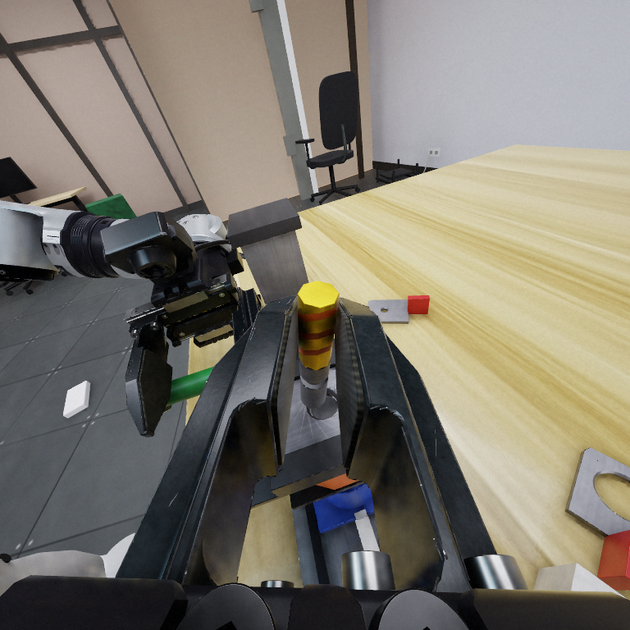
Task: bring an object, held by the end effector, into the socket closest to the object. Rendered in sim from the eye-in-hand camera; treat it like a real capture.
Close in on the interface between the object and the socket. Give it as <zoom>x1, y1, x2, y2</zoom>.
<zoom>250, 330, 380, 460</zoom>
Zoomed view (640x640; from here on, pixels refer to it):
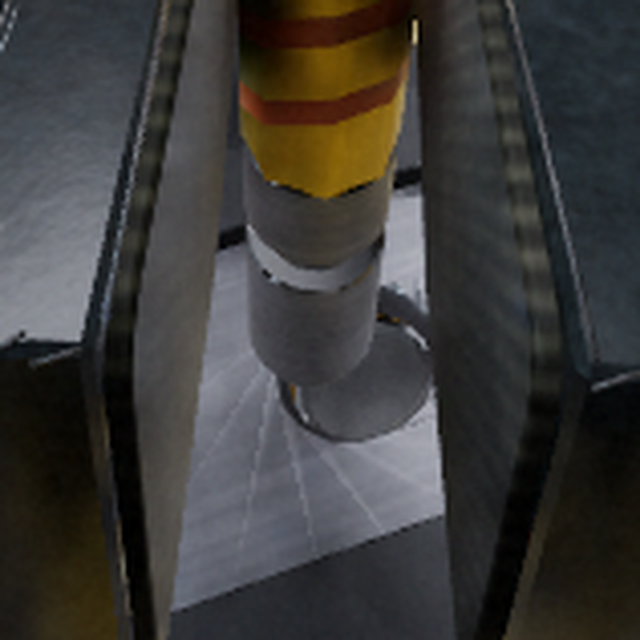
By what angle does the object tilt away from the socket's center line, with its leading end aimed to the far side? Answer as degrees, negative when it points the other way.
8
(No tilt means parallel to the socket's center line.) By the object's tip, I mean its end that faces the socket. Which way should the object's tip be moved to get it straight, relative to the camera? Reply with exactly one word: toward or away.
toward
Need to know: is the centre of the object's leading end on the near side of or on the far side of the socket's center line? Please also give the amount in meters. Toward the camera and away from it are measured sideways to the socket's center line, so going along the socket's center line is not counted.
near side, 0.0008 m
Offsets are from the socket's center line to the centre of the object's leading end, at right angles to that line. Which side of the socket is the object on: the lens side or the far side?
the lens side
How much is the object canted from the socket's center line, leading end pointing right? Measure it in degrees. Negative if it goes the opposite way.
-11
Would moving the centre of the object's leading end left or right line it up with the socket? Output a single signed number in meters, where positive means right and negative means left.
0.0035
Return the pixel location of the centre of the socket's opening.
[355, 359]
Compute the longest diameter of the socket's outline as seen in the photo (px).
161 px
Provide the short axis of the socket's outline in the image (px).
143 px
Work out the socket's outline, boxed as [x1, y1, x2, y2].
[279, 289, 433, 436]
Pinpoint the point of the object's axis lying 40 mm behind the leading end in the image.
[323, 89]
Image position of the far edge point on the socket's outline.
[330, 294]
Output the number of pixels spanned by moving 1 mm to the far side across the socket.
8.9
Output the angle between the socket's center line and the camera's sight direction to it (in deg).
30°
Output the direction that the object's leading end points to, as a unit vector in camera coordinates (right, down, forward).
[-0.03, 0.71, 0.71]
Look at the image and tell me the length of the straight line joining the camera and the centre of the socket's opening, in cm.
13.1 cm
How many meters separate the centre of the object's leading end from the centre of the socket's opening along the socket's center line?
0.0082 m
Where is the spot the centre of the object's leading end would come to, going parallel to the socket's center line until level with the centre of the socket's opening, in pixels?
[326, 379]
